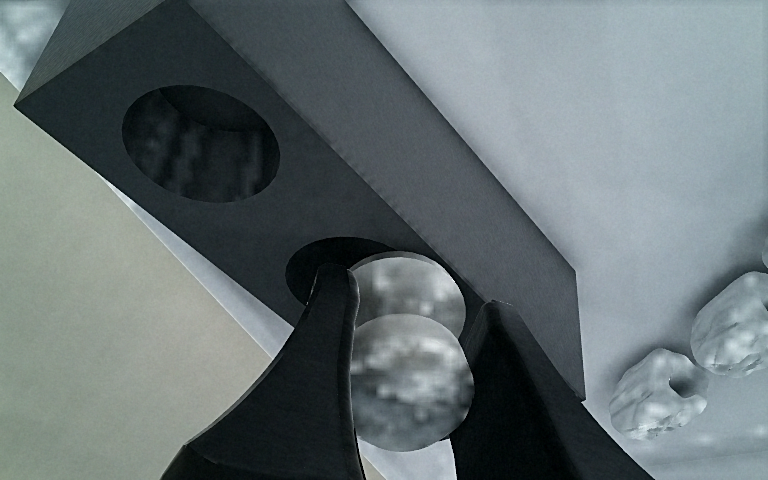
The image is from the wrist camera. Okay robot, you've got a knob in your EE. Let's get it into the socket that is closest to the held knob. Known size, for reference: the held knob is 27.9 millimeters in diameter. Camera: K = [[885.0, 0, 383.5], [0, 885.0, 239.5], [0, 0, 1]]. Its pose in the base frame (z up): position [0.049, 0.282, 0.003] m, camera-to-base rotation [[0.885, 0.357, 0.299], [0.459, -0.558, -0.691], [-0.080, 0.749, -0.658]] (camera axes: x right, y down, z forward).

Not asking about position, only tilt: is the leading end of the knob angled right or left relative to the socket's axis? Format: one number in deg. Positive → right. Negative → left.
-5

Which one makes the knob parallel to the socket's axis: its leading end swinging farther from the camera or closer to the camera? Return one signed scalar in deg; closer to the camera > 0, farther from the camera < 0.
19

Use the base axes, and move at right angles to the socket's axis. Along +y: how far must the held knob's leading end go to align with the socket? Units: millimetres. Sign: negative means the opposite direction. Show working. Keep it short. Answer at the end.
Move right ≈ -9.3 mm, along [0.92, 0.39, 0.00]
Move farther from the camera ≈ 0.3 mm, along [0.39, -0.92, 0.00]
y: -9.3 × 0.39 + 0.3 × -0.92 = -3.9 mm
Answer: -3.9

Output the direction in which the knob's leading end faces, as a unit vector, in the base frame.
[0.05, -0.32, -0.94]

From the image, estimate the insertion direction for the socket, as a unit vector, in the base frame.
[0.00, 0.00, -1.00]

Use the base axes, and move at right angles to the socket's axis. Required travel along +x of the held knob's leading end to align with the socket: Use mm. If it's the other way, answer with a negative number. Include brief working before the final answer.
Move right ≈ -9.3 mm, along [0.92, 0.39, 0.00]
Move farther from the camera ≈ 0.3 mm, along [0.39, -0.92, 0.00]
x: -9.3 × 0.92 + 0.3 × 0.39 = -8.4 mm
Answer: -8.4
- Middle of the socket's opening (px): (353, 282)
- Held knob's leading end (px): (395, 304)
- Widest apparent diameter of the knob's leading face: 130 px
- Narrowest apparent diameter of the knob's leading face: 106 px
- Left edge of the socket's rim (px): (285, 274)
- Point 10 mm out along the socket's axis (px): (347, 320)
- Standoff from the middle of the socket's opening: 5.0 mm
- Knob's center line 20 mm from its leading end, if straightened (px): (388, 388)
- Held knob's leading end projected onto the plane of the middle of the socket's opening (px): (397, 285)
